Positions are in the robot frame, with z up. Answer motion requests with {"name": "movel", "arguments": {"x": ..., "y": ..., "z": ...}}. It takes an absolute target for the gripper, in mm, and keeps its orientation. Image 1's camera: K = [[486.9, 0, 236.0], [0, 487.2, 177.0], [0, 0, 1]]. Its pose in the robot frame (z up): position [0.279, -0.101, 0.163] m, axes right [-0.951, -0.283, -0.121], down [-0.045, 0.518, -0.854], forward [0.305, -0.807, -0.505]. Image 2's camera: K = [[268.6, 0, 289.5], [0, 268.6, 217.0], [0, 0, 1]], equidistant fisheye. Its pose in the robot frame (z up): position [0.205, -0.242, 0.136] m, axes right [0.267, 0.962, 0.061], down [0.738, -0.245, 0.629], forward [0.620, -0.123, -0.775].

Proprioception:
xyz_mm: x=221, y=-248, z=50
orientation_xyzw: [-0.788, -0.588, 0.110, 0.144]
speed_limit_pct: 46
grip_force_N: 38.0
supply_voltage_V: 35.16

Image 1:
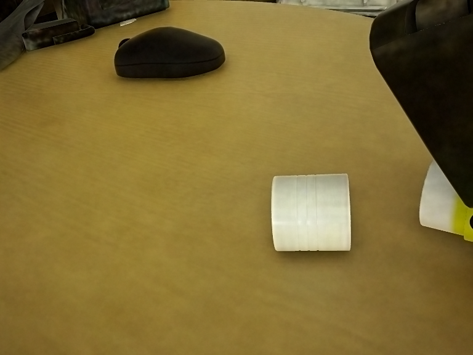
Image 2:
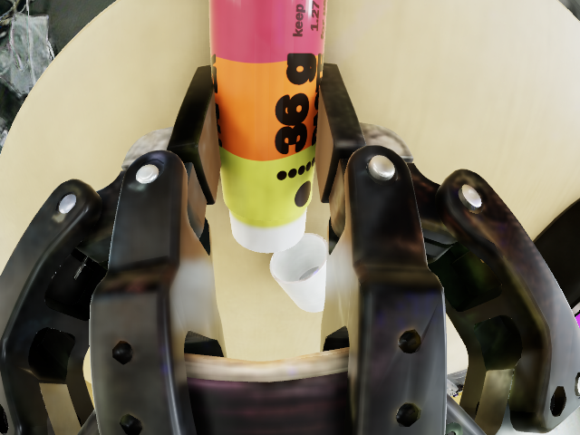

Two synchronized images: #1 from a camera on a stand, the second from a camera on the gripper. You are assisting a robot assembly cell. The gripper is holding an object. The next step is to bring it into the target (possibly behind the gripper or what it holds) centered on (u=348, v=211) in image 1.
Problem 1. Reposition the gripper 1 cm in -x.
{"name": "movel", "arguments": {"x": 211, "y": -248, "z": 50}}
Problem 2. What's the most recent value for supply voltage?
35.16 V
